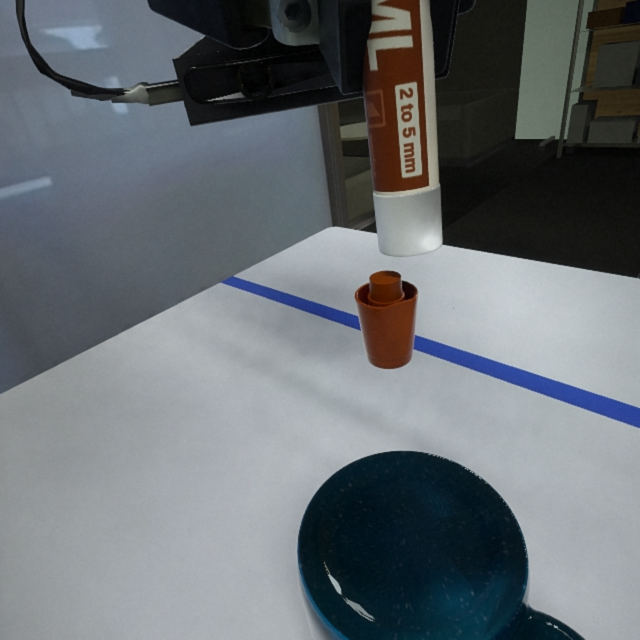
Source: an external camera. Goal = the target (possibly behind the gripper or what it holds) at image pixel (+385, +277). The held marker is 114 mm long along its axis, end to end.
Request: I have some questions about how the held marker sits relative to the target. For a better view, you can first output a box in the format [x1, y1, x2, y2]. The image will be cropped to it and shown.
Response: [300, 90, 520, 310]
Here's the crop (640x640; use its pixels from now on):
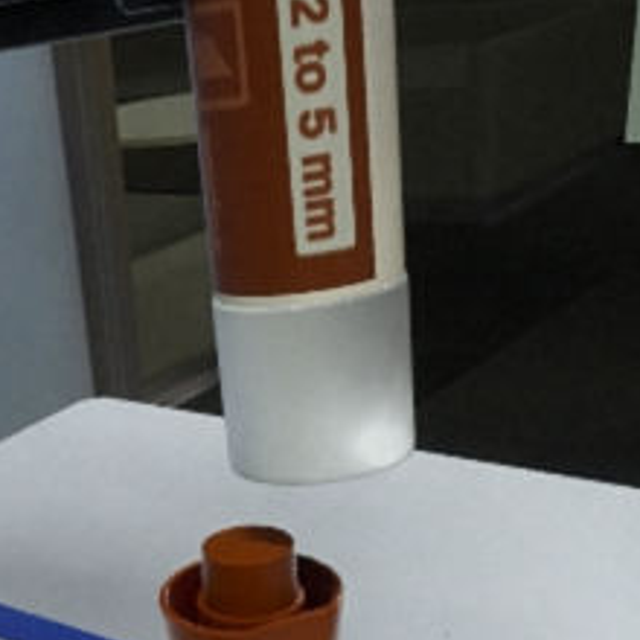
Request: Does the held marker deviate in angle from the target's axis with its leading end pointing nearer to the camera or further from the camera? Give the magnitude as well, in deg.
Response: Nearer, 5°
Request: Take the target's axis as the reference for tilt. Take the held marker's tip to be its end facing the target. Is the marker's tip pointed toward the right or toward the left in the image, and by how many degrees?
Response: Toward the right, 3°
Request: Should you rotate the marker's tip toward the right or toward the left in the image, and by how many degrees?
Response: Toward the left, 3°
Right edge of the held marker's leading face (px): (414,445)
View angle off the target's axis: 64°
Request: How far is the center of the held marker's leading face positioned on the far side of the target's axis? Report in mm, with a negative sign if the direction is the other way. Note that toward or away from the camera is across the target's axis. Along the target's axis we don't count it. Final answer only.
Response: 3.6
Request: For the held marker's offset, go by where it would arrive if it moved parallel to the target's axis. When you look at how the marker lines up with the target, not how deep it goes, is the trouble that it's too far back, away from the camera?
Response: Yes
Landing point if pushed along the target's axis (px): (322,524)
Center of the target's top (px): (247,544)
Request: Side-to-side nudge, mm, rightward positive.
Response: -7.4 mm
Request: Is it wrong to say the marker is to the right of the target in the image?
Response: No
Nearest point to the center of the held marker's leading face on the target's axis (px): (243,475)
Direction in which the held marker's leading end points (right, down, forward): [0.16, 0.89, 0.43]
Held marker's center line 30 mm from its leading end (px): (296,129)
